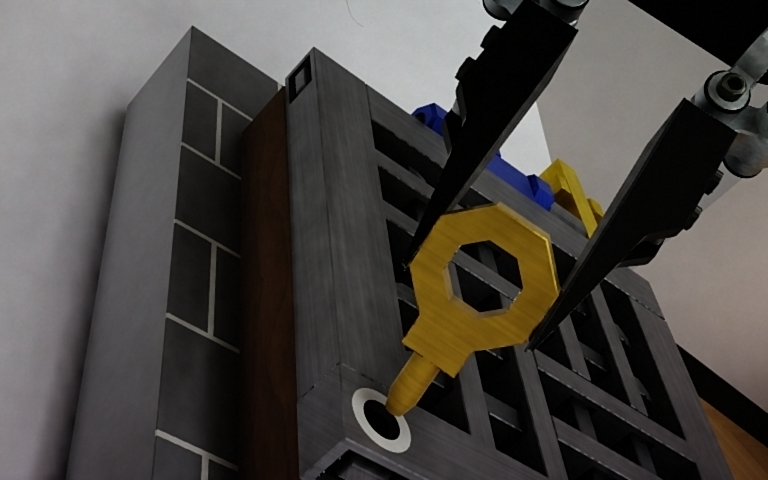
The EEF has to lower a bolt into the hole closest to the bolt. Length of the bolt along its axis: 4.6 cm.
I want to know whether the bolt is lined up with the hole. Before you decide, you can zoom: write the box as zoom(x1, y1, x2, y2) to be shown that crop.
zoom(320, 250, 540, 470)
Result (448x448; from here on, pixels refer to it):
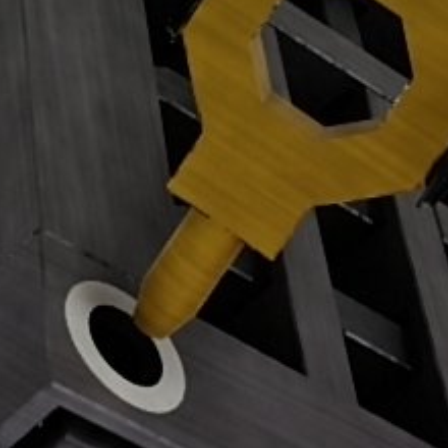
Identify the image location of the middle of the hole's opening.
(125, 345)
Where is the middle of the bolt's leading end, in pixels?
(147, 328)
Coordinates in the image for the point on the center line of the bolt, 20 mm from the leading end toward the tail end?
(261, 162)
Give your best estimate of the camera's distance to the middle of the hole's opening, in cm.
21.8 cm
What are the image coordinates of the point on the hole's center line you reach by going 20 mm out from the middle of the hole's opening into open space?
(266, 223)
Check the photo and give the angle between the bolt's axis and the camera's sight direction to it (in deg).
68
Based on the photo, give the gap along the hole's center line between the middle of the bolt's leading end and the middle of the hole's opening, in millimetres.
3.0
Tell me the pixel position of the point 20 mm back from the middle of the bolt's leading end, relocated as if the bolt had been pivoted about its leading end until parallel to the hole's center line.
(290, 204)
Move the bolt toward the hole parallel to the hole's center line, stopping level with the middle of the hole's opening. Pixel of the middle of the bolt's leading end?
(127, 346)
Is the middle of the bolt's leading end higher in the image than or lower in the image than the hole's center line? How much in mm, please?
0.2 mm lower
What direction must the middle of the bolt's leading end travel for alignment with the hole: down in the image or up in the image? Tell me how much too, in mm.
0.2 mm up
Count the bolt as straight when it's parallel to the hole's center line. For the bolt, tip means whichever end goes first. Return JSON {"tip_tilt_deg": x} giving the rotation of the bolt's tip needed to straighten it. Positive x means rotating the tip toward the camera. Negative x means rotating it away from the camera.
{"tip_tilt_deg": -8}
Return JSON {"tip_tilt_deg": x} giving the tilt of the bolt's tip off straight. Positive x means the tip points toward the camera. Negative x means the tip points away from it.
{"tip_tilt_deg": 8}
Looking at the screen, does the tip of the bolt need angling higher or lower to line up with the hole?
Higher
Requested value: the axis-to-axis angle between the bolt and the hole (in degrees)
16
